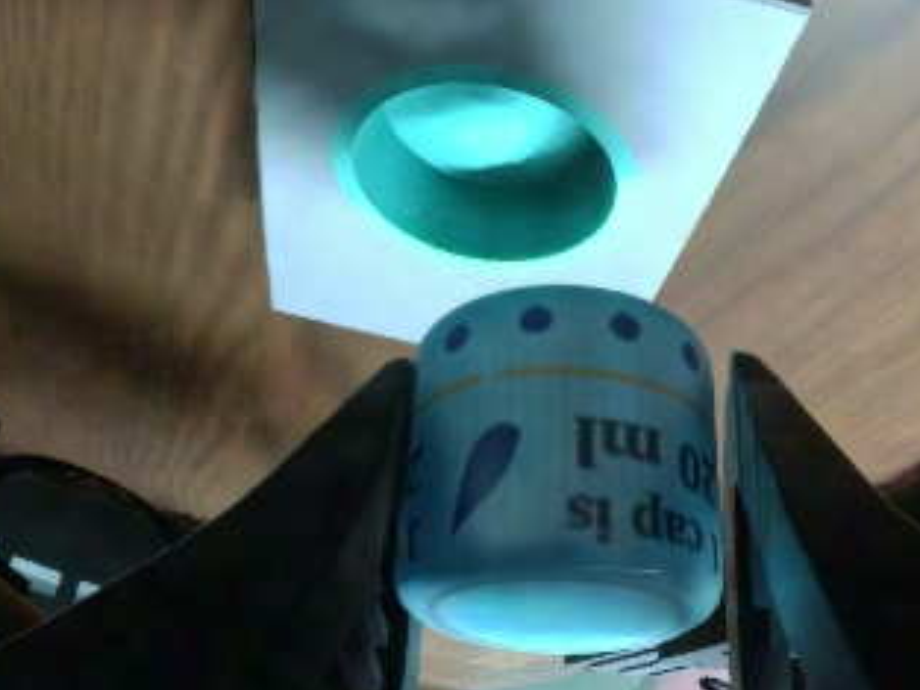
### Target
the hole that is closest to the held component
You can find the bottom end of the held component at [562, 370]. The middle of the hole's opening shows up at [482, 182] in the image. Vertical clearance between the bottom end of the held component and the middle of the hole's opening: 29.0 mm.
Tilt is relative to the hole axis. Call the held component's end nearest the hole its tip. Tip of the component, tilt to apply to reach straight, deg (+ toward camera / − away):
5.9°
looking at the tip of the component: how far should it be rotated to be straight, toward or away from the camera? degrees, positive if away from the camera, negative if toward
-5.9°
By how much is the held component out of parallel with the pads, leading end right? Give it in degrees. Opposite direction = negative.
-0.3
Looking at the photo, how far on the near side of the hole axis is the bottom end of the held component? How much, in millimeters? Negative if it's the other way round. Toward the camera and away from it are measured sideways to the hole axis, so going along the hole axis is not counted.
3.3
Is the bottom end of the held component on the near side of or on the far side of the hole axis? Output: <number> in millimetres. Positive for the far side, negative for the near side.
-3.3
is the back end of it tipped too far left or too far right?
right
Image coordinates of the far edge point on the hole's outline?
[475, 258]
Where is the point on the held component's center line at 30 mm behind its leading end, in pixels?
[557, 618]
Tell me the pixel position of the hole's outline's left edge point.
[352, 161]
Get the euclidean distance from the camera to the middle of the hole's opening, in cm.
12.0 cm
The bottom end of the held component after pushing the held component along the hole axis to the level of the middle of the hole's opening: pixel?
[582, 182]
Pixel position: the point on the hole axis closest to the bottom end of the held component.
[445, 365]
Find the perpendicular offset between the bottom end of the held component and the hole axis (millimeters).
14.0 mm
